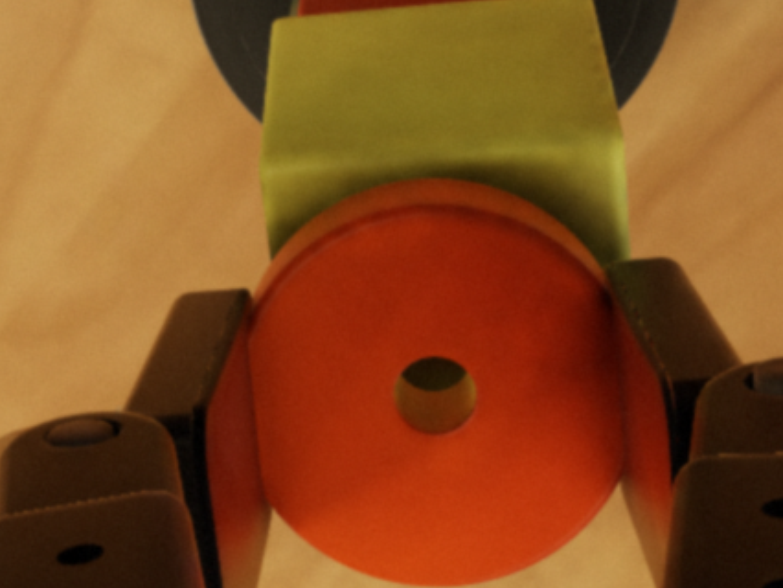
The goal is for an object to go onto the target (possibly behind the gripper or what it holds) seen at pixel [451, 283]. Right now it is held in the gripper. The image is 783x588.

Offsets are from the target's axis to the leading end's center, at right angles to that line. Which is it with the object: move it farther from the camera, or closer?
Move it closer to the camera, 6.5 mm.
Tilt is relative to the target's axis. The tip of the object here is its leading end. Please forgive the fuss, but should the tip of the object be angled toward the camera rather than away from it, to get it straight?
Yes
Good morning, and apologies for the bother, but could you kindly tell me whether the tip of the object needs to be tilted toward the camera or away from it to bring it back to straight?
Toward
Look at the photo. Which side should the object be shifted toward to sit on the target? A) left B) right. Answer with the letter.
B
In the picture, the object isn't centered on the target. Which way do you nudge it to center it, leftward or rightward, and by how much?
Rightward, 2.1 mm
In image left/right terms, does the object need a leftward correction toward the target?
No
